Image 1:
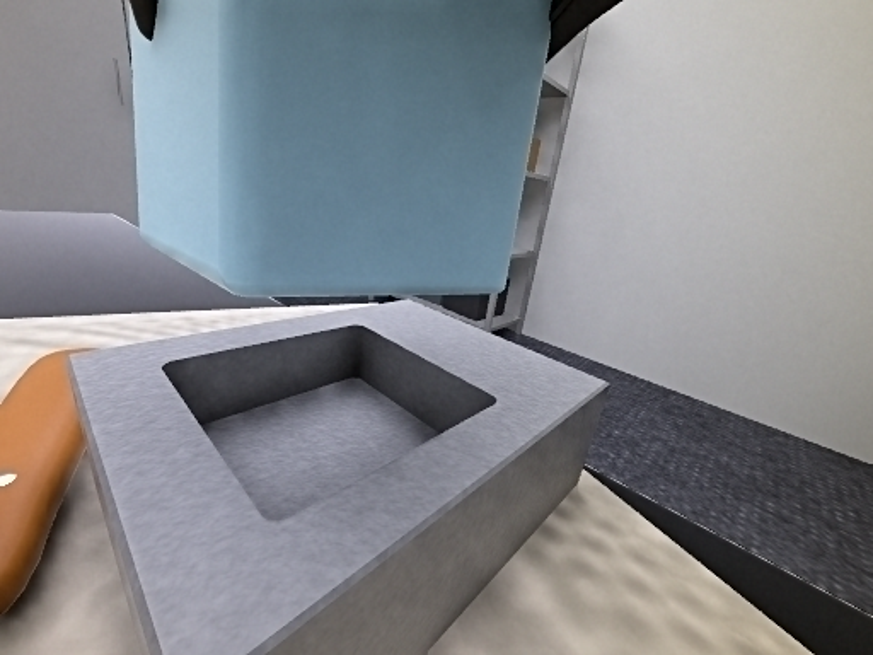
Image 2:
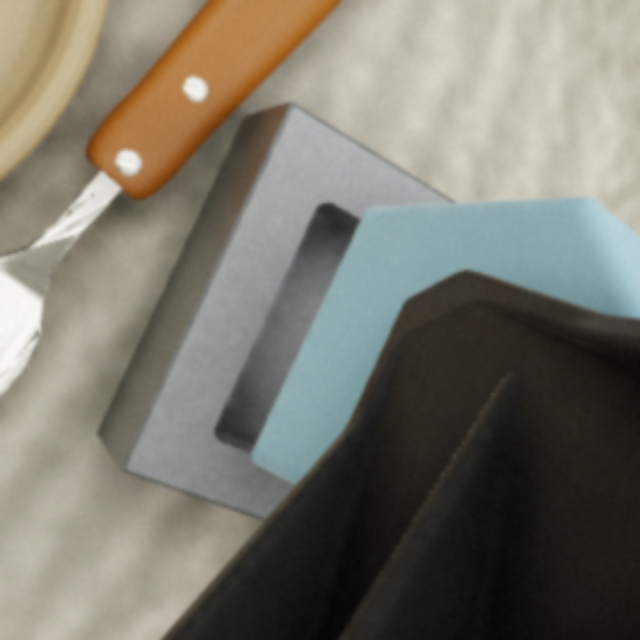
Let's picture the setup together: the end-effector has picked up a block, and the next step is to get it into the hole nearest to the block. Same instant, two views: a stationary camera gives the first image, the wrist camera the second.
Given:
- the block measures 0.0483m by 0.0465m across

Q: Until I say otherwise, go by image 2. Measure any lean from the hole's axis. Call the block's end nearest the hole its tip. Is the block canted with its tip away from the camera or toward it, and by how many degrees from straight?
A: Tip toward the camera, 6°
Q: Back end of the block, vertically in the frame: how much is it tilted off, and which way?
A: 4°, up
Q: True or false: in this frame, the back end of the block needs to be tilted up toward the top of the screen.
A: False
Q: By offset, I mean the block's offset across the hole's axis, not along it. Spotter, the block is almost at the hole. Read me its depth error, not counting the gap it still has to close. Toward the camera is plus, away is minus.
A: +3.2 mm
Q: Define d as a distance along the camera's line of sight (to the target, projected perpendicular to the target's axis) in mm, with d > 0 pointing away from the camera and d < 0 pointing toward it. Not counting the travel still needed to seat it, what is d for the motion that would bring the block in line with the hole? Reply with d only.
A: 3.2
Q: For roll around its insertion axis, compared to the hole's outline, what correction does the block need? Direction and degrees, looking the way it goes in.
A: Counterclockwise 2°
